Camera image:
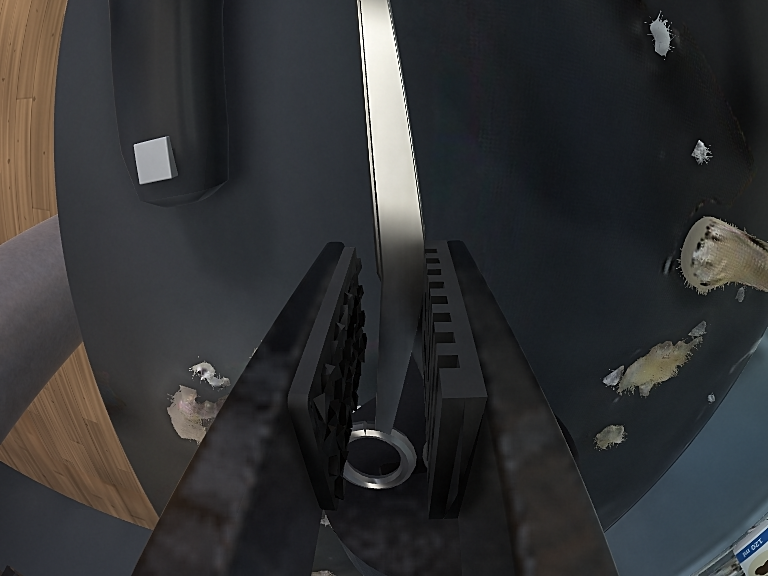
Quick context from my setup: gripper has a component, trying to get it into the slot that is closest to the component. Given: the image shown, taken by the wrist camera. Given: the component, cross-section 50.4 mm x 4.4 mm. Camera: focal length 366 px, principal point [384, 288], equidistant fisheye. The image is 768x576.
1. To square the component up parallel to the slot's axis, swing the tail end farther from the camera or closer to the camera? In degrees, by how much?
1 degree closer
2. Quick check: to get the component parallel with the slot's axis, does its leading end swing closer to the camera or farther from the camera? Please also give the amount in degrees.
1 degree farther
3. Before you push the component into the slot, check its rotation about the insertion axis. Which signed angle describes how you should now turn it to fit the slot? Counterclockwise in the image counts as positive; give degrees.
+6°
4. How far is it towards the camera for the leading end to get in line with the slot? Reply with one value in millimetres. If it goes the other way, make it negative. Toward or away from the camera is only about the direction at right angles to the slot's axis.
-17
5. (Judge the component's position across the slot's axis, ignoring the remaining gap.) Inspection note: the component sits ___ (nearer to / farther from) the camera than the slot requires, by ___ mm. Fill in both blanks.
Nearer to, 17 mm
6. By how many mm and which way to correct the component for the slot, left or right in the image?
10 mm right
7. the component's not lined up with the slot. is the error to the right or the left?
to the left
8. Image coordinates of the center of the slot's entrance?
[451, 461]
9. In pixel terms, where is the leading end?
[422, 484]
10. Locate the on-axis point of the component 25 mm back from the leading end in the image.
[417, 434]
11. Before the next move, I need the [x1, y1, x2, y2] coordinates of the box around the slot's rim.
[378, 440, 522, 478]
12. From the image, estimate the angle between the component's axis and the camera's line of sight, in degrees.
32
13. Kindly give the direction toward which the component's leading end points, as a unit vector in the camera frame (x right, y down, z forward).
[0.12, 0.89, 0.45]
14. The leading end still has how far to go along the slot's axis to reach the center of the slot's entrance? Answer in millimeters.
12 mm
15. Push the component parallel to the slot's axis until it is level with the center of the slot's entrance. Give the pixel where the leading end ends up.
[423, 502]
